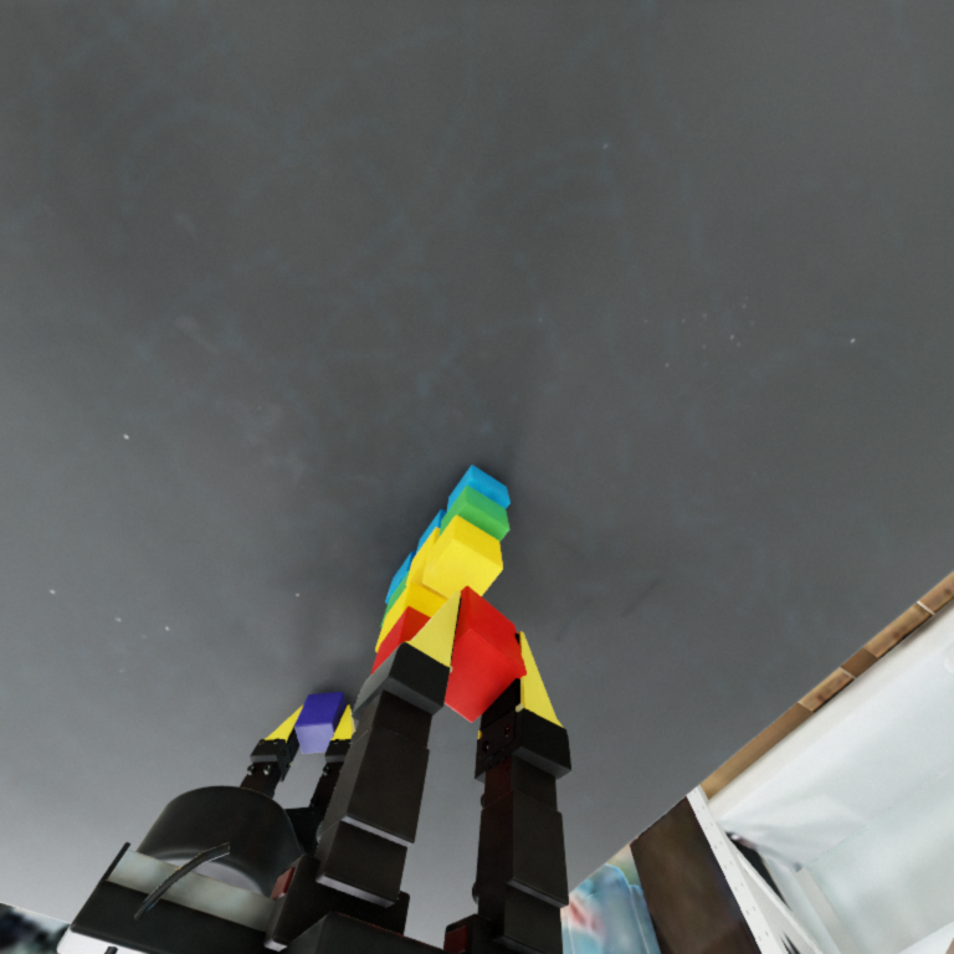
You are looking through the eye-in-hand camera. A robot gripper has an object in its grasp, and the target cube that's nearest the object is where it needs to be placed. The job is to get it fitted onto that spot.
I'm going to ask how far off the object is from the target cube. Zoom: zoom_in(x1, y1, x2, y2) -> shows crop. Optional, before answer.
zoom_in(320, 490, 580, 750)
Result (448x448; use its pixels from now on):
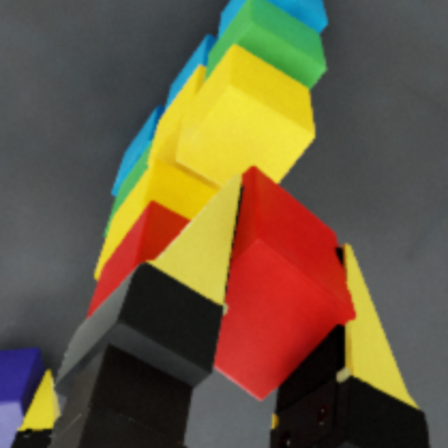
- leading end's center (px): (253, 236)
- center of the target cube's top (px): (244, 148)
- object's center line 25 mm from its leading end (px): (259, 307)
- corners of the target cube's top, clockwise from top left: (229, 83), (317, 136), (259, 209), (172, 161)
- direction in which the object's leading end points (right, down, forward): [-0.07, -0.26, 0.96]
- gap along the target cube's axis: 28.2 mm
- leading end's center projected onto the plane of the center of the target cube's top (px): (254, 171)
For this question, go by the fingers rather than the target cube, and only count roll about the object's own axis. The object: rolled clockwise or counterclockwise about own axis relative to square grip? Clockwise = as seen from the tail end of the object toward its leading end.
clockwise
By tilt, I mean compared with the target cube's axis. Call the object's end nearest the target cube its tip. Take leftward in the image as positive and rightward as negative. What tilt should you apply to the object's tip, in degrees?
-3°
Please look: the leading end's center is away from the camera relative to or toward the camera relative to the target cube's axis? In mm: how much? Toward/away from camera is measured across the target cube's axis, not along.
away, 7.6 mm
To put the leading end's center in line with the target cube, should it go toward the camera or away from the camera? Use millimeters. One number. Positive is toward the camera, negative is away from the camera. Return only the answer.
7.6
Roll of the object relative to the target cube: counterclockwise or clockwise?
clockwise
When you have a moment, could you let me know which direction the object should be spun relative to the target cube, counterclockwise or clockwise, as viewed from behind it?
Counterclockwise
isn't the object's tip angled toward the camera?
no
